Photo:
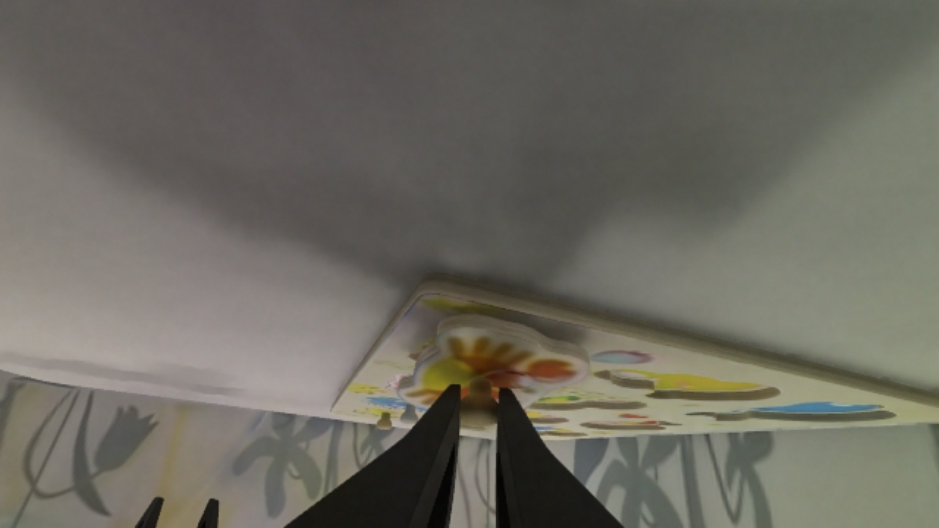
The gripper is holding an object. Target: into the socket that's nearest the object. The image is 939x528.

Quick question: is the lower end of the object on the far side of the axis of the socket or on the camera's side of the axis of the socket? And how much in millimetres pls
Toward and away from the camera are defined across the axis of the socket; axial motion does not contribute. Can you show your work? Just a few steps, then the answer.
Leading end at (486, 373), socket at (487, 354)
Gap along the axis ≈ 9.1 mm
Pushed straight in, it lands at (488, 343)
Its miss has a component of 11.2 px towards the camera
Scale that way ≈ 0.82 px/mm
Offset = 11.2 / 0.82 = 13.7 mm
So: Camera's side, 13.7 mm
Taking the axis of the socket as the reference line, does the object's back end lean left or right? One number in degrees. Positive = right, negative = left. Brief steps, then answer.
Leading end at (486, 373)
10 mm back along its center line: (483, 406)
If it were straight, that would be at (483, 408)
The difference has a component of 0.2 px right
At about 3.52 px/mm, that's 0.2 / 3.52 = 0.1 mm
Its back end leans asin(0.1 / 10) = 1° that way, so its leading end points left
So: +1
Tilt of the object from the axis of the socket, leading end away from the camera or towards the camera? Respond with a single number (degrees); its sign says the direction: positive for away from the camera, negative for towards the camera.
+13
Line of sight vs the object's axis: 65°
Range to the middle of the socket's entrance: 13.9 cm
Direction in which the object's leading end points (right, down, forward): [0.09, -0.76, 0.64]
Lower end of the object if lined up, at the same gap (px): (485, 381)
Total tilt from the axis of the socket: 13°
